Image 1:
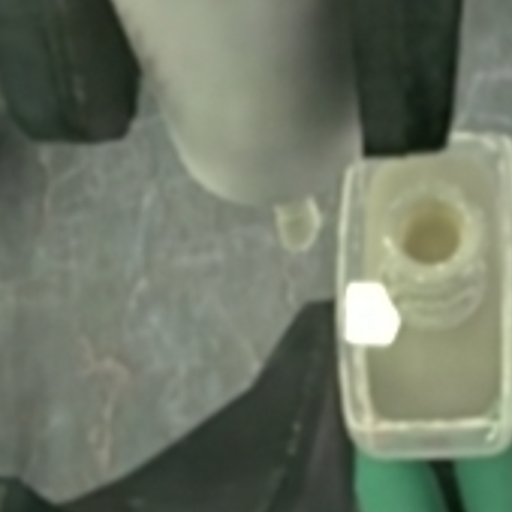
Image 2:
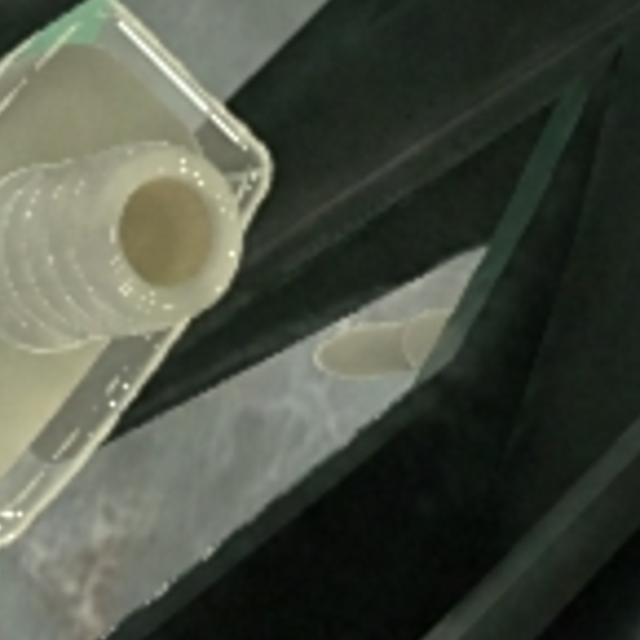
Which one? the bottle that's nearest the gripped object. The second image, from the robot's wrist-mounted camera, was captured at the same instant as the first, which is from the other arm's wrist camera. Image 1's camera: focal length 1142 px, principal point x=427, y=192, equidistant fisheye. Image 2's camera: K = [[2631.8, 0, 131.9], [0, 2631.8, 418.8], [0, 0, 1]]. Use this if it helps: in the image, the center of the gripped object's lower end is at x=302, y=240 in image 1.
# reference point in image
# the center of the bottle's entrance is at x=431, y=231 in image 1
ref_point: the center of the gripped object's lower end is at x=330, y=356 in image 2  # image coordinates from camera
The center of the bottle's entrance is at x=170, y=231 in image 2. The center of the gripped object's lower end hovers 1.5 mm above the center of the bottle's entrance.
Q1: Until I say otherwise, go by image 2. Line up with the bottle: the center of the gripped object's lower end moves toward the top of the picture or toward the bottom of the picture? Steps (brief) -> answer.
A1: Leading end at x=330, y=356, bottle at x=170, y=231
Gap along the axis ≈ 1.5 mm
Pushed straight in, it lands at x=315, y=358
Its miss has a component of 150.9 px toward the bottom of the picture
Scale that way ≈ 16.48 px/mm
Offset = 150.9 / 16.48 = 9.2 mm
=> Up

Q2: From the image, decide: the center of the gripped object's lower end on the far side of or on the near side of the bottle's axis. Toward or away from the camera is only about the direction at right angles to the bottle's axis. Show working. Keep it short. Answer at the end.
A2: Image 2: leading end at x=330, y=356, bottle at x=170, y=231
Image 1: leading end at x=302, y=240, bottle at x=431, y=231
Let g be the gap along the axis, d the offset away from image 2's camera, and s the offset downward in image 2
s ≈ 9.2 mm
In image 2 it looks 7.9 mm out along the axis: 0.57 g + 0.82 d - 0.04 s = 7.9
In image 1 it looks 0.2 mm out along the axis: 0.31 g - 0.69 d + 0.65 s = 0.2
Solving: g = 1.5 mm, d = 9.0 mm
=> Far side
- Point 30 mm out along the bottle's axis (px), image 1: x=420, y=109
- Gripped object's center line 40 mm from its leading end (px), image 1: x=249, y=30
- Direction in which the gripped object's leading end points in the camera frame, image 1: [-0.01, 0.39, 0.92]
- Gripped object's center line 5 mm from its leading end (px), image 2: x=376, y=350
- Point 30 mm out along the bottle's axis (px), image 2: x=500, y=156
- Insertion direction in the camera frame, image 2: [-0.54, 0.07, 0.84]
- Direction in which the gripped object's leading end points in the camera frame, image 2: [-0.48, 0.05, 0.87]
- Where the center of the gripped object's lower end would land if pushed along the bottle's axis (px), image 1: x=304, y=244
